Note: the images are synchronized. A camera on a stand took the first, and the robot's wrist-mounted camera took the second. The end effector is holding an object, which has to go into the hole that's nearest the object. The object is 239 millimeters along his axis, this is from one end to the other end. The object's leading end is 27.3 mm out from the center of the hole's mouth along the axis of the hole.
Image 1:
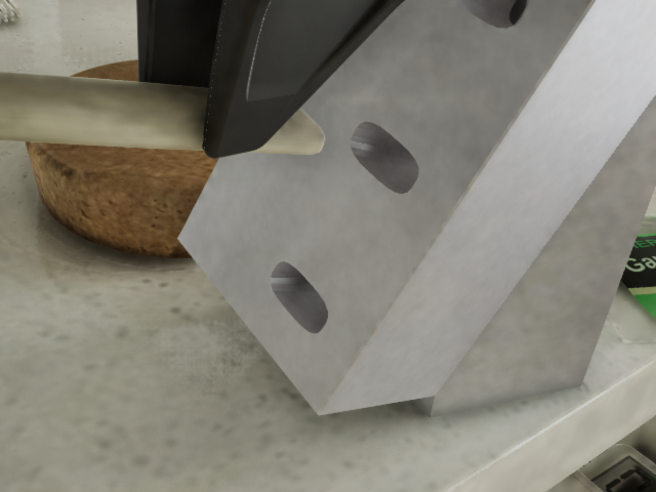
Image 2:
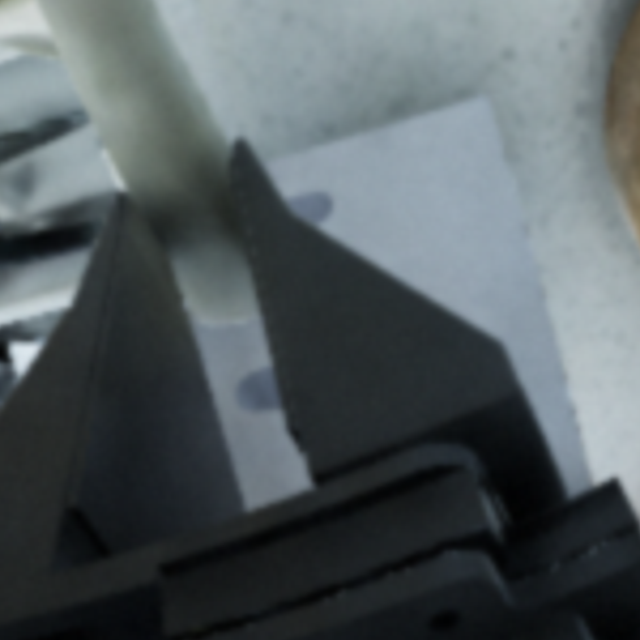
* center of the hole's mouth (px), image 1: [383, 156]
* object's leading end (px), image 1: [304, 125]
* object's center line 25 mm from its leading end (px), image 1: [204, 118]
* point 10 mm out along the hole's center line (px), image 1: [355, 151]
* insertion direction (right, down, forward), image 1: [0.66, 0.04, 0.75]
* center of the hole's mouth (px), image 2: [293, 383]
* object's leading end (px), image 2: [251, 311]
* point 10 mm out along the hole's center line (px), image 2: [275, 354]
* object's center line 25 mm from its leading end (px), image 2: [196, 204]
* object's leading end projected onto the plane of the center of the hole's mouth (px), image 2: [301, 393]
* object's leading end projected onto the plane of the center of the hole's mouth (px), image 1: [385, 143]

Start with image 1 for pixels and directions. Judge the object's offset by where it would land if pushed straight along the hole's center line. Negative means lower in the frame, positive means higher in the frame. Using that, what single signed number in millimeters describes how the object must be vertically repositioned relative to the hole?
-3.2 mm

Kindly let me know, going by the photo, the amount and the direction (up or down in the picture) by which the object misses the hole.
Up, 3.2 mm

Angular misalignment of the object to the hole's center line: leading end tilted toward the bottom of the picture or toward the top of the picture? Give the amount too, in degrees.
6.2° up

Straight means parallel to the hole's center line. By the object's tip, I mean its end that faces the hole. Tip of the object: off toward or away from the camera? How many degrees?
Toward, 2.9°

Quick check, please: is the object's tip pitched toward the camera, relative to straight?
Yes

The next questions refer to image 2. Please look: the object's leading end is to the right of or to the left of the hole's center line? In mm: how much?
0.3 mm right

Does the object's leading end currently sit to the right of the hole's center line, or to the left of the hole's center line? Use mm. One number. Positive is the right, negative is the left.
0.3
